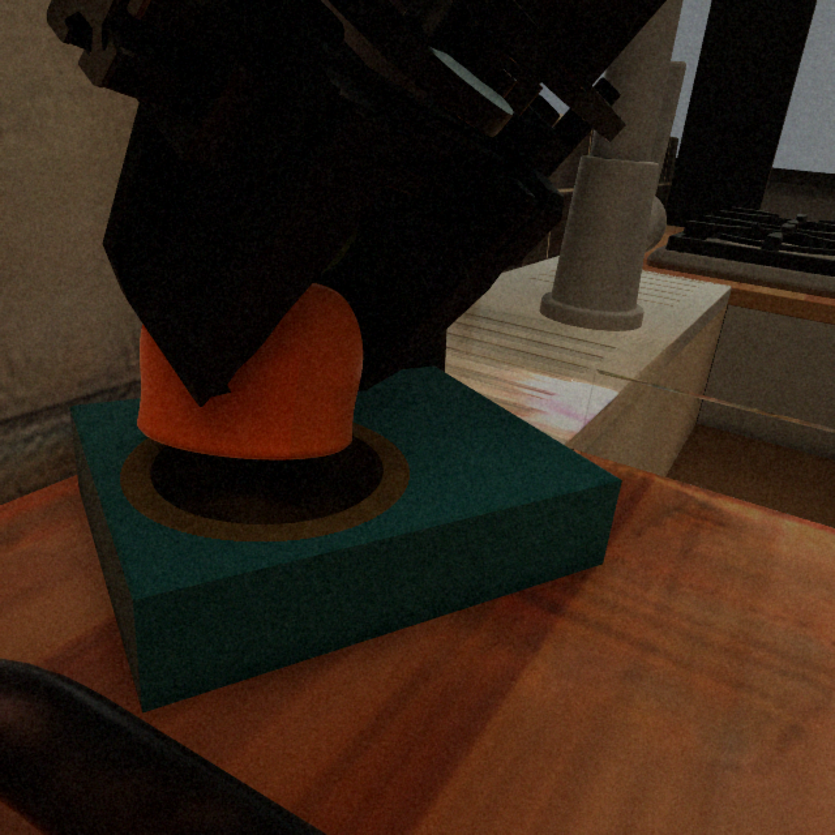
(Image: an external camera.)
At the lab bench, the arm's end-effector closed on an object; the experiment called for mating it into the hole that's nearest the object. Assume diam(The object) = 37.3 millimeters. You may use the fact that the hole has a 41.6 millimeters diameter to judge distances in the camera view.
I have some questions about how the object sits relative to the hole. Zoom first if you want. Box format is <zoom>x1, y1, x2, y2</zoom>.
<zoom>0, 160, 520, 680</zoom>
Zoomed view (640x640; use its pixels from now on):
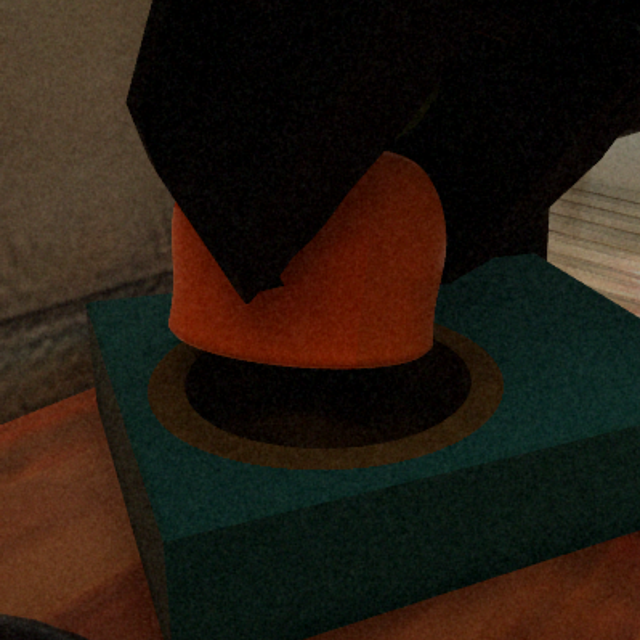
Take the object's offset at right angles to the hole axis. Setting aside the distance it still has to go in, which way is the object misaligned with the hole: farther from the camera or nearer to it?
Nearer
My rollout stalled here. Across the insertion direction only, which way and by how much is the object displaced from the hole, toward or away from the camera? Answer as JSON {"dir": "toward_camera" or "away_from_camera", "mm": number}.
{"dir": "toward_camera", "mm": 1.4}
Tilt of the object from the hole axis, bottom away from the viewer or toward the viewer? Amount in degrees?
Toward, 12 degrees
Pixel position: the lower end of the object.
(305, 336)
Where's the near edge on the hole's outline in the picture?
(334, 449)
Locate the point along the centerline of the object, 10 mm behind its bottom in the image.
(311, 267)
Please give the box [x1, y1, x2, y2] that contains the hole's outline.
[185, 318, 471, 448]
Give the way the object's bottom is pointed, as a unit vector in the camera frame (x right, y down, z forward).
[-0.13, 0.98, 0.18]
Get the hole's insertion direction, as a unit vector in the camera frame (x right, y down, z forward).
[-0.09, 0.92, 0.39]
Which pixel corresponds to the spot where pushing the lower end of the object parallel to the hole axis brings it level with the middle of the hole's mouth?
(305, 378)
